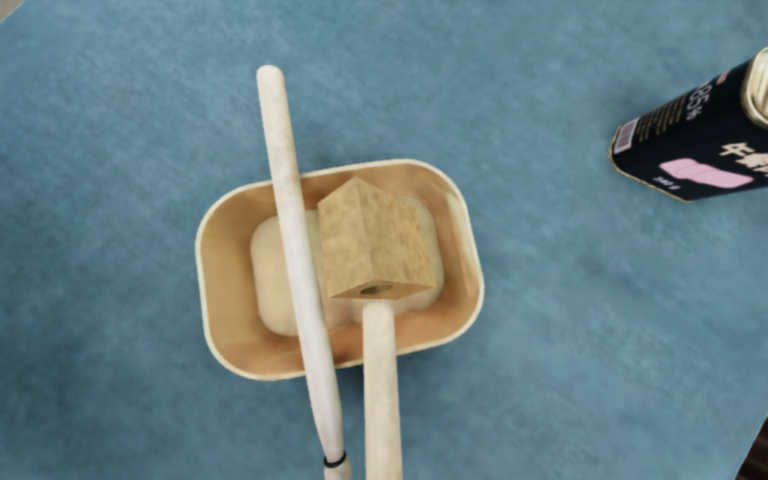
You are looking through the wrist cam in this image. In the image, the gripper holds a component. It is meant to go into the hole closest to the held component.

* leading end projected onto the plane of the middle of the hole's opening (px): [375, 289]
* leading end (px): [377, 302]
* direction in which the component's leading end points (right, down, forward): [-0.04, -0.92, 0.39]

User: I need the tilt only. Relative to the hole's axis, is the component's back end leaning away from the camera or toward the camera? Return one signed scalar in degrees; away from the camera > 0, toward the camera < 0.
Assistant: 0

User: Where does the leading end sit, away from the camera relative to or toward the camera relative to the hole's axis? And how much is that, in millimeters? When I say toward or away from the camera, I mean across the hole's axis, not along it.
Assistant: Hard to tell from this view: somewhere between 8.0 mm toward and 3.0 mm away. I'd look again from closer, or from another side.
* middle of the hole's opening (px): [376, 289]

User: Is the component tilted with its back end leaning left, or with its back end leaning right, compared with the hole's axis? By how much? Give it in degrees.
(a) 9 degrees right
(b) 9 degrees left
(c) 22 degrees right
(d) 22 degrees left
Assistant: b

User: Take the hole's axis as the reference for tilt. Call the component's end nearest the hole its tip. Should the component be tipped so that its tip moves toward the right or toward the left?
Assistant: Its tip should move toward the left.
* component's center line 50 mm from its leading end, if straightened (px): [398, 416]
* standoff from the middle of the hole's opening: 6.3 mm
